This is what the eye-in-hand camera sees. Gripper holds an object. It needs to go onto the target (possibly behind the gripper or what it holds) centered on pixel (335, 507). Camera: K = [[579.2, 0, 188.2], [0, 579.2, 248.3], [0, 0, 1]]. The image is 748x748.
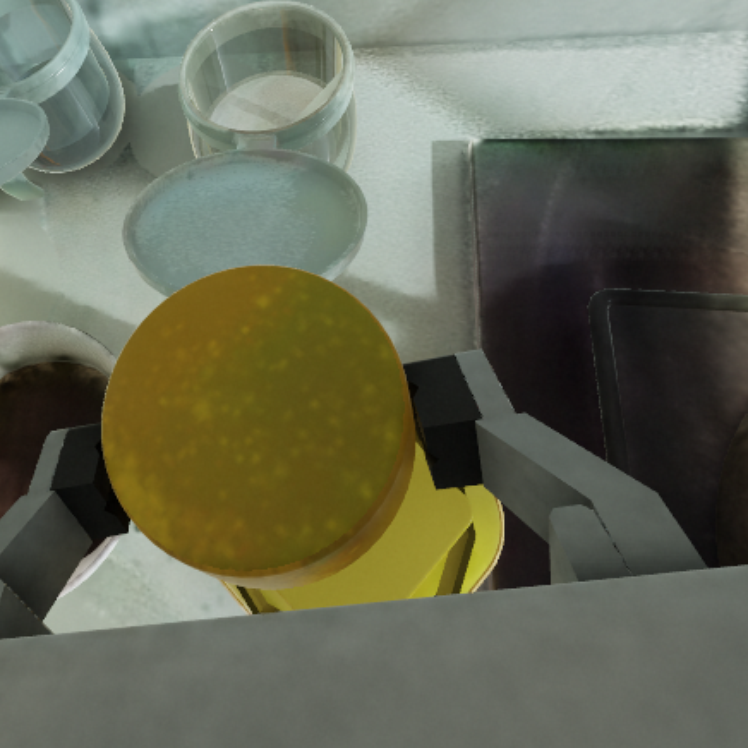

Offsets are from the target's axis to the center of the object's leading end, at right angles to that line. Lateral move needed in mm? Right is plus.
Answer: 13 mm

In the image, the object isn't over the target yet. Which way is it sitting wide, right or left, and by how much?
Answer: Left, 13 mm

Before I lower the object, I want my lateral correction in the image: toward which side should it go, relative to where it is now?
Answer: The right.

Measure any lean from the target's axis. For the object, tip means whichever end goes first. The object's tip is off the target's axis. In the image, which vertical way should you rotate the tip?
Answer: Up

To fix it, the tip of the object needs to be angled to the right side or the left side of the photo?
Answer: It needs to be angled to the left side.

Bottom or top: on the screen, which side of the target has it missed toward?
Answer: top

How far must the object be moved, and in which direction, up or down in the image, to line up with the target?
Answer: 16 mm down

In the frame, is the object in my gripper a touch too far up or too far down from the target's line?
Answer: up
